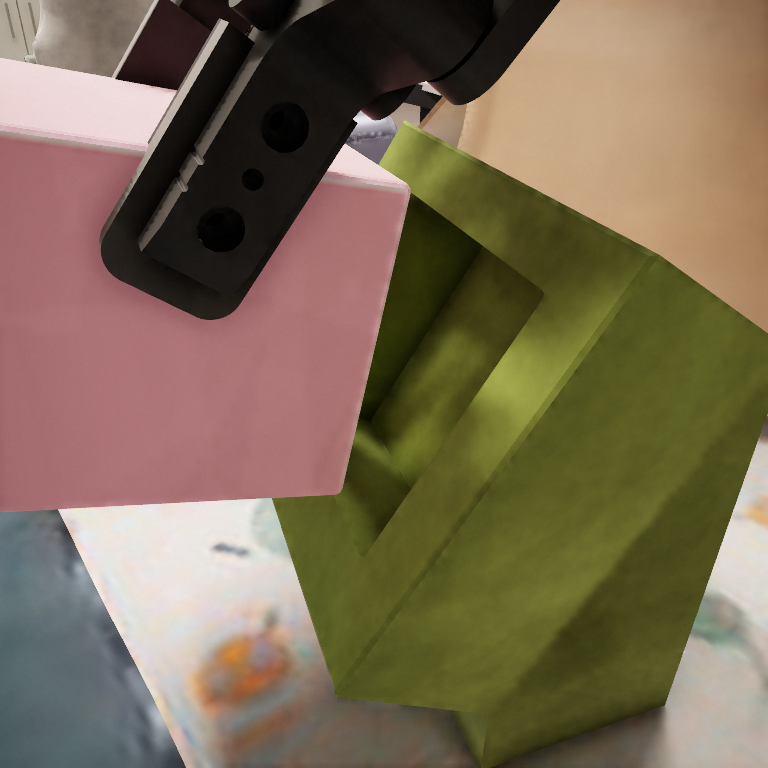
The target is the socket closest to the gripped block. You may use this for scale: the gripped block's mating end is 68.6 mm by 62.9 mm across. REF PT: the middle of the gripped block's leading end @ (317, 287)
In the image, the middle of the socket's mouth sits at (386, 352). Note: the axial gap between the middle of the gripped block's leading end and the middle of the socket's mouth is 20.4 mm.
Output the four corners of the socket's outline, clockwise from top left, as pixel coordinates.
(405, 188), (546, 293), (362, 560), (286, 389)

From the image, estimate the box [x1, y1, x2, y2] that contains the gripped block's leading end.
[260, 110, 415, 497]

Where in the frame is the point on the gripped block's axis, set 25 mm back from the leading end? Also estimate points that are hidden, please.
(202, 279)

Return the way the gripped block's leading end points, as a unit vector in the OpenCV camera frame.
[0.90, 0.00, 0.44]

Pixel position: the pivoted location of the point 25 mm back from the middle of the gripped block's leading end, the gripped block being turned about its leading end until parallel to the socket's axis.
(213, 237)

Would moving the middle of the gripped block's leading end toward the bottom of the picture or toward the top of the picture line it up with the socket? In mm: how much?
7 mm down

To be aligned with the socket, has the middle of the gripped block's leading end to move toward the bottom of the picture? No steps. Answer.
yes

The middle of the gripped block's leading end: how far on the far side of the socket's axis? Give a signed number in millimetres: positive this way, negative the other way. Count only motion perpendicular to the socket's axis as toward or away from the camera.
4

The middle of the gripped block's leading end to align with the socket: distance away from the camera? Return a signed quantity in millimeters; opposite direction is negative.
-4

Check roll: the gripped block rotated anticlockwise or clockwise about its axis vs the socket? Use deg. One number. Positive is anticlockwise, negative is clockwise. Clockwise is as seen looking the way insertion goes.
1

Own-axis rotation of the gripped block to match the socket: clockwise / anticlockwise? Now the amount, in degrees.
1° clockwise

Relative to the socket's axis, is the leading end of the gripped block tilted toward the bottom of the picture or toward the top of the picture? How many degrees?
20° up

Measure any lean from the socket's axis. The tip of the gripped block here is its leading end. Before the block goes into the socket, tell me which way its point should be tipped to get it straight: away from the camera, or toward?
Away

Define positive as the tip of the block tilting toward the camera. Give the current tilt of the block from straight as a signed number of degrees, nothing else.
2

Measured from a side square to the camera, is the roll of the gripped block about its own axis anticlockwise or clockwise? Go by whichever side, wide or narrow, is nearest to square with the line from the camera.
clockwise
